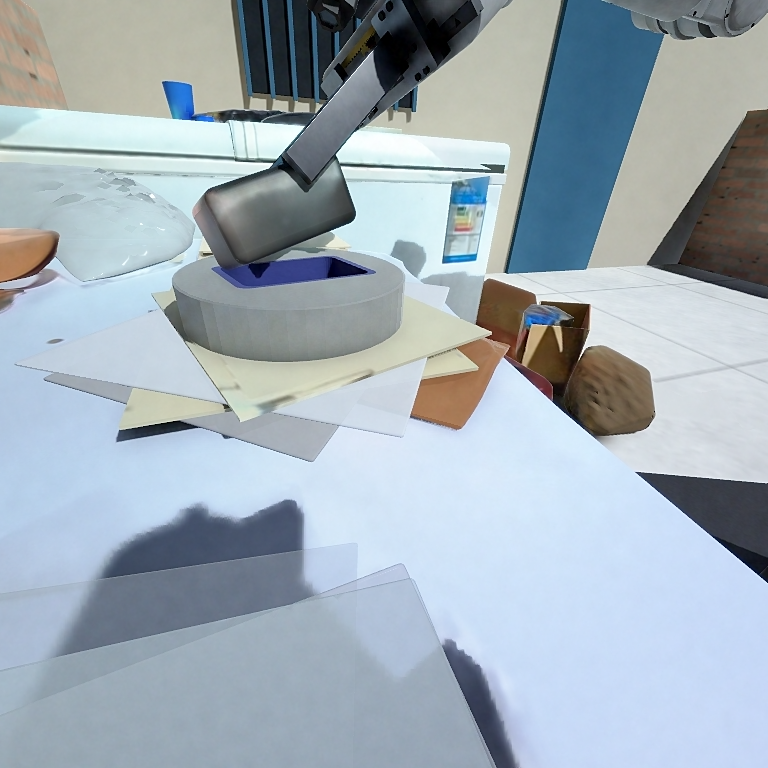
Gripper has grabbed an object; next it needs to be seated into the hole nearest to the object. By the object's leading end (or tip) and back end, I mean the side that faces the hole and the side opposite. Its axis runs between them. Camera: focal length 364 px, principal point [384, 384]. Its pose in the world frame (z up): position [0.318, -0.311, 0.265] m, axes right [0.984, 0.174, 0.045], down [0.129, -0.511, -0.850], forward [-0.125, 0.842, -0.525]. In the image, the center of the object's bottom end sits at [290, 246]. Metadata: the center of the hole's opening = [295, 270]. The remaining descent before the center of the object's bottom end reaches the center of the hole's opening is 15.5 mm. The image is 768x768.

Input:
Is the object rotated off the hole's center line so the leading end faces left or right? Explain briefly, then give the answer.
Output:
Leading end at [290, 246]
30 mm back along its center line: [268, 196]
If it were straight, that would be at [285, 193]
The difference has a component of 18.1 px left
At about 1.74 px/mm, that's 18.1 / 1.74 = 10.4 mm
Its back end leans asin(10.4 / 30) = 20° that way, so its leading end points right
Answer: Right
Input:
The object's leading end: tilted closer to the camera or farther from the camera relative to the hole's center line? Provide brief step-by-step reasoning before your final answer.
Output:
If it were straight, the object would be seen about 79° from end-on
It's seen about 89° from end-on
Its back end leans 89 - 79 = 10° farther from the camera, so its leading end points closer to the camera
Answer: Closer
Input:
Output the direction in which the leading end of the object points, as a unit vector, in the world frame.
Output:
[0.38, -0.01, -0.92]
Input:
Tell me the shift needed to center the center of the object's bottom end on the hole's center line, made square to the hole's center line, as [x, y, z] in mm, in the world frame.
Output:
[0.6, 3.6, 0.0]
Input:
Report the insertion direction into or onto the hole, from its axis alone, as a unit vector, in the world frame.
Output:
[0.00, 0.00, -1.00]
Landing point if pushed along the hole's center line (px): [292, 271]
